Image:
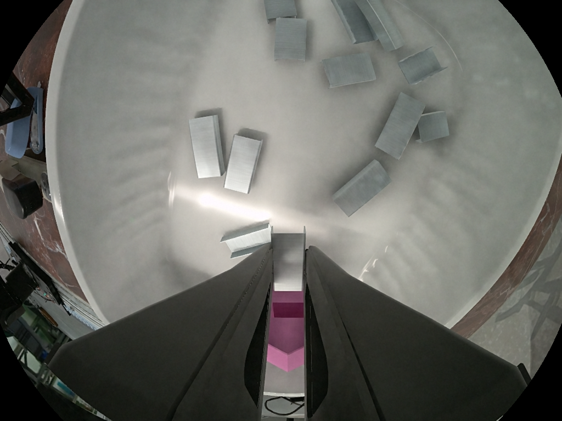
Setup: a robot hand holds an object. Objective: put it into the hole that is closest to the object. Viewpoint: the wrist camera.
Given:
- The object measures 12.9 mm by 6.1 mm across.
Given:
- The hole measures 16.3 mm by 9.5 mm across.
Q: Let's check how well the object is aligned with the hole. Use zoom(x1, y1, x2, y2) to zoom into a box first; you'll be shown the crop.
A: zoom(240, 220, 380, 360)
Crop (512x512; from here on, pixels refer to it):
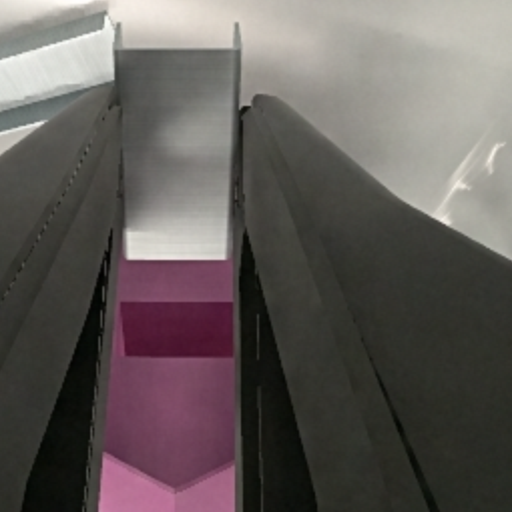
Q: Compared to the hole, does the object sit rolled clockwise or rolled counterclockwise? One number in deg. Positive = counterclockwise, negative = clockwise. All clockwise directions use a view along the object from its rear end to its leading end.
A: 0.3
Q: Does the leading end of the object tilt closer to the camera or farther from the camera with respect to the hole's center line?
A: closer
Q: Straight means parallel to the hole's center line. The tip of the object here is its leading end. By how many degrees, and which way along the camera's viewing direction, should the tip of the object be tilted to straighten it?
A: 4.8° away from the camera
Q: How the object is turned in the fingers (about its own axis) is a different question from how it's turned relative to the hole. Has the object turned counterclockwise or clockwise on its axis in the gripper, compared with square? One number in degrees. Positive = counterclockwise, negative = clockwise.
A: 0.5
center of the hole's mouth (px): [178, 329]
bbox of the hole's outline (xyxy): [114, 301, 240, 357]
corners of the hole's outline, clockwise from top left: [119, 301], [238, 301], [240, 357], [114, 356]
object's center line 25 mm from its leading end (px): [177, 68]
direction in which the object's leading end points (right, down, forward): [0.02, 0.93, 0.38]
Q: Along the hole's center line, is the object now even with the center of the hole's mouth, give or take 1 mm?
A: no
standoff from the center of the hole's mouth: 15.4 mm
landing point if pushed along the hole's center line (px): [178, 316]
